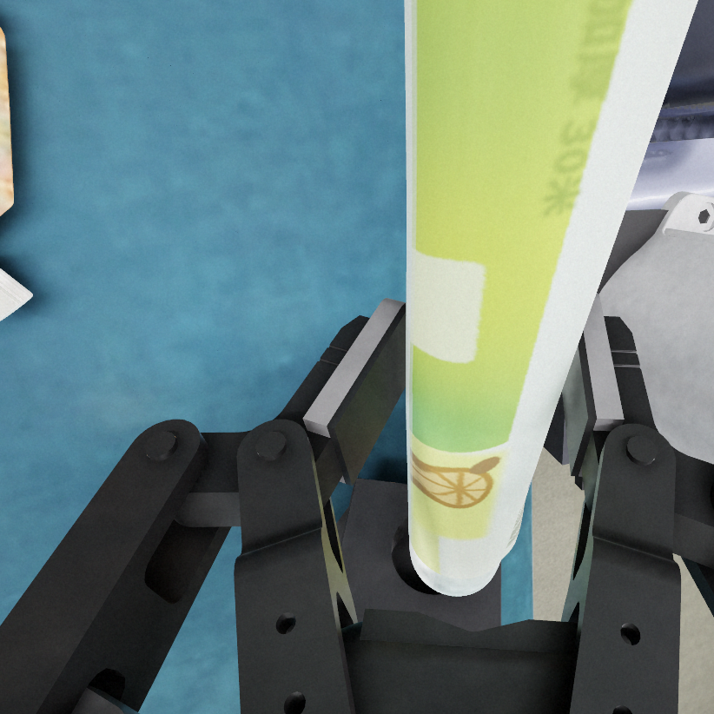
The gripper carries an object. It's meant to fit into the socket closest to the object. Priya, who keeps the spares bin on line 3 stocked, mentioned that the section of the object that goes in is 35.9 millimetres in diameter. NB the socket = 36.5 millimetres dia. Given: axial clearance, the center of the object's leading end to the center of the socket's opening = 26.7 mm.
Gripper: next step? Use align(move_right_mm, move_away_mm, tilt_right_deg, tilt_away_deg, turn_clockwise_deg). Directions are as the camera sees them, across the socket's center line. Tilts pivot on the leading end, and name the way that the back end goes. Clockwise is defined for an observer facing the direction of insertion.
align(-8.3, 8.0, 4, 3, 0)
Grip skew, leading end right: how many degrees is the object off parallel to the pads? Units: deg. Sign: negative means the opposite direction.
-4
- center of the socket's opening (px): (433, 549)
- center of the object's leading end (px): (455, 548)
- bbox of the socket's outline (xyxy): [391, 509, 474, 594]
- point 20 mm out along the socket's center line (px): (439, 529)
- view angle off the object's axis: 21°
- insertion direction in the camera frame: [-0.16, 0.72, 0.67]
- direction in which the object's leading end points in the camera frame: [-0.07, 0.70, 0.71]
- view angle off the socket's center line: 23°
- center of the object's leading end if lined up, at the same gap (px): (441, 521)
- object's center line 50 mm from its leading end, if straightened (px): (478, 483)
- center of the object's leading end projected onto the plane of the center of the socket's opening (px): (446, 574)
